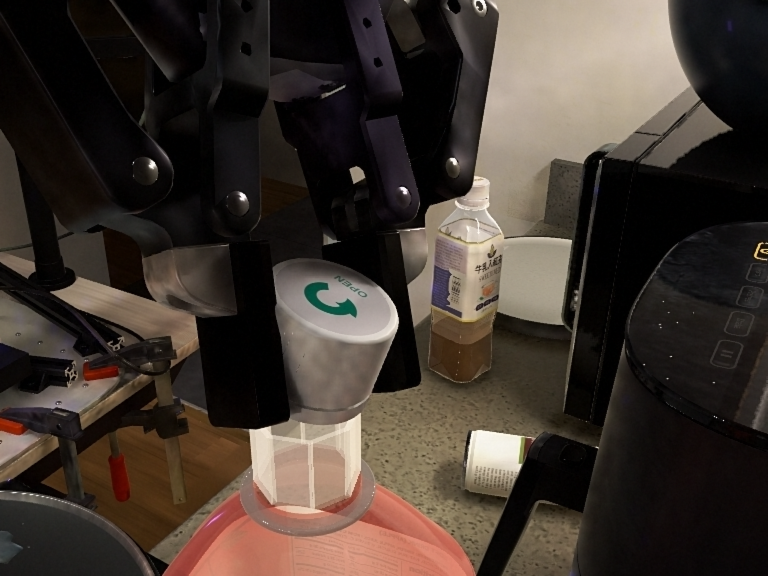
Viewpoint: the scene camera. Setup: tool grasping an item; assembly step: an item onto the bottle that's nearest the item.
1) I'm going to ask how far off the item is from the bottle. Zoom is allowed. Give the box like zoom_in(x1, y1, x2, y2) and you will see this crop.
zoom_in(170, 260, 450, 540)
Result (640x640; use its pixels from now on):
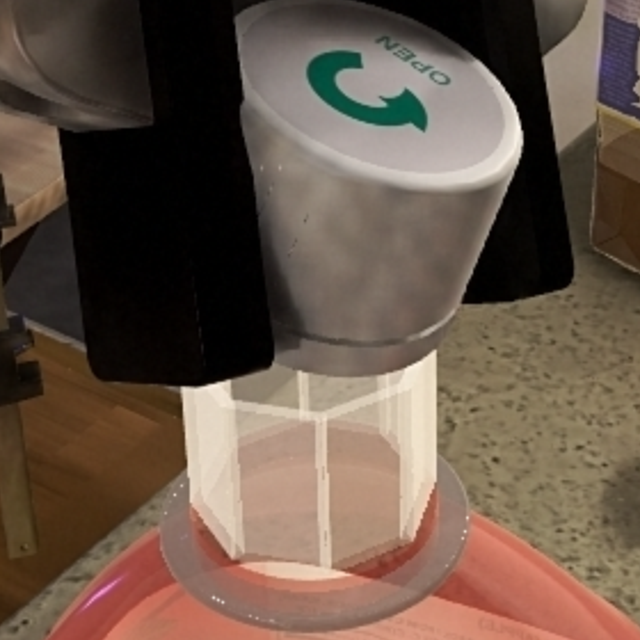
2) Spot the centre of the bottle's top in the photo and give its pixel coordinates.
(307, 341)
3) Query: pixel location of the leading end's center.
(304, 265)
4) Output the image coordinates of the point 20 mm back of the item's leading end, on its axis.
(365, 109)
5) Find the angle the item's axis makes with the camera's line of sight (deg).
52°
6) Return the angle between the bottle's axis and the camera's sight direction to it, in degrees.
54°
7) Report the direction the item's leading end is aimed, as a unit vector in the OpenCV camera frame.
[-0.34, 0.80, 0.50]
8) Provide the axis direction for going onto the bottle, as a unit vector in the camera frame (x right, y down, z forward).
[-0.02, 0.89, 0.46]
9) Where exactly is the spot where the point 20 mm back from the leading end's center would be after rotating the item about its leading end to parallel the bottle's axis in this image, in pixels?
(300, 89)
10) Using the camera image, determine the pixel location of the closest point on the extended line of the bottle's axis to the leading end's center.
(305, 264)
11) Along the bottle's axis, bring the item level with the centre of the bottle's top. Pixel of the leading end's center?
(306, 342)
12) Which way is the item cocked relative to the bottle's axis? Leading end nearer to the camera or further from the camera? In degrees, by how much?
further, 7°
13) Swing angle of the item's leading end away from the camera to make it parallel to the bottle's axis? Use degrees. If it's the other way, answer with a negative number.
-7
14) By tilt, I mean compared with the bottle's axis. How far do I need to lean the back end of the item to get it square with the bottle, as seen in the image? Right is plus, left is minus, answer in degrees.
-18°
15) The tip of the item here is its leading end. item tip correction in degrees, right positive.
18
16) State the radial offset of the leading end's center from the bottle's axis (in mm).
0 mm
